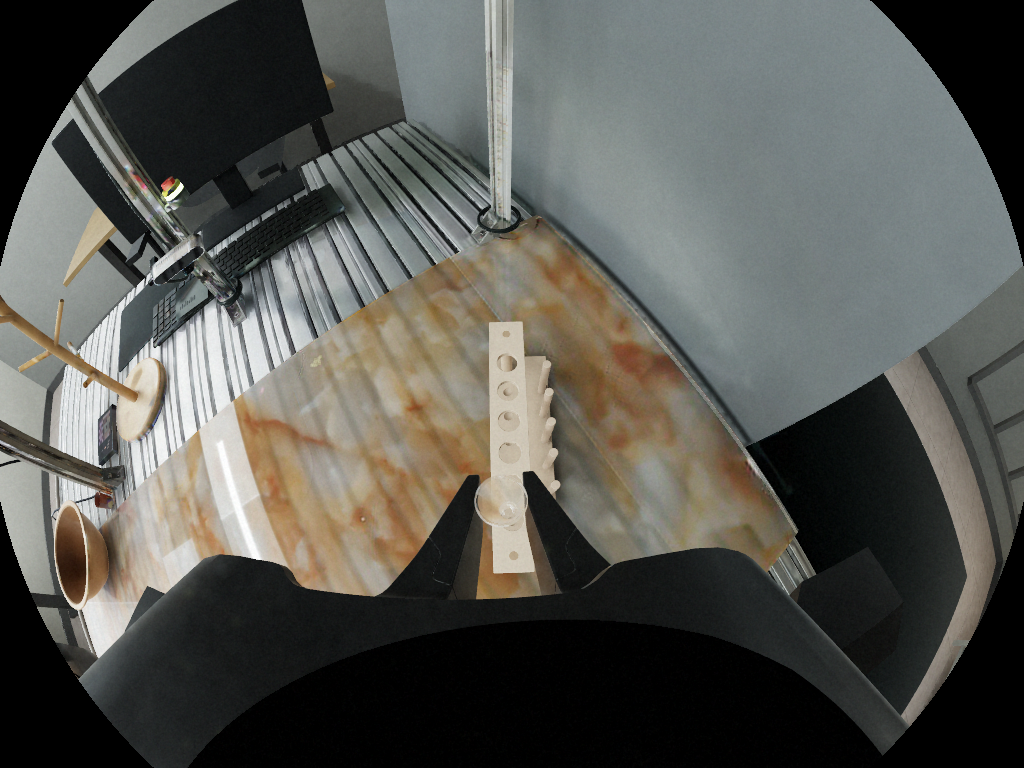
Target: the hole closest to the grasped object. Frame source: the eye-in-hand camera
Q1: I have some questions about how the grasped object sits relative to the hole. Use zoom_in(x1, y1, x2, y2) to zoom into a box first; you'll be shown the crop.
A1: zoom_in(460, 460, 560, 560)
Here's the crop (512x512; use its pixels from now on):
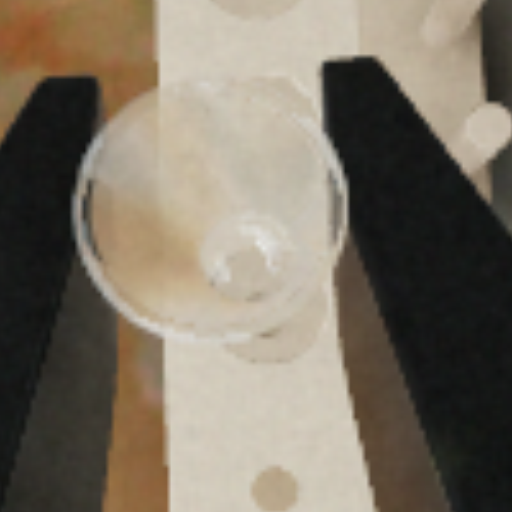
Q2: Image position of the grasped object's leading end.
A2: (248, 258)
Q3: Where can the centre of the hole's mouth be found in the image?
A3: (268, 303)
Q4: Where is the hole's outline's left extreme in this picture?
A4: (207, 303)
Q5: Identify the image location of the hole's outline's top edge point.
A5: (268, 244)
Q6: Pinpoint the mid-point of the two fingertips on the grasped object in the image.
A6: (194, 121)
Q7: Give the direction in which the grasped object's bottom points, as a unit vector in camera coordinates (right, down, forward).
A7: [0.00, 0.36, 0.93]
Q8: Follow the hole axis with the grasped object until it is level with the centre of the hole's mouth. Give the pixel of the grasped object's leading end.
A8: (248, 264)
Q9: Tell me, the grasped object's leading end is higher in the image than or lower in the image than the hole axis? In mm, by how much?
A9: Higher, 6 mm
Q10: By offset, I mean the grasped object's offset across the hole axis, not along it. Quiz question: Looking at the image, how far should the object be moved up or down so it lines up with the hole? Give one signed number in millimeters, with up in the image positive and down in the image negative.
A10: -6 mm
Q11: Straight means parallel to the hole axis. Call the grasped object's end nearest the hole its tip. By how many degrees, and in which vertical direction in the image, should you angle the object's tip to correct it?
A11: 2.0° down
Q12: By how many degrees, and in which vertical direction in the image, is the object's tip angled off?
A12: 2.0° up
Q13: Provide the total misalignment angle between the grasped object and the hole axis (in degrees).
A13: 2.1°
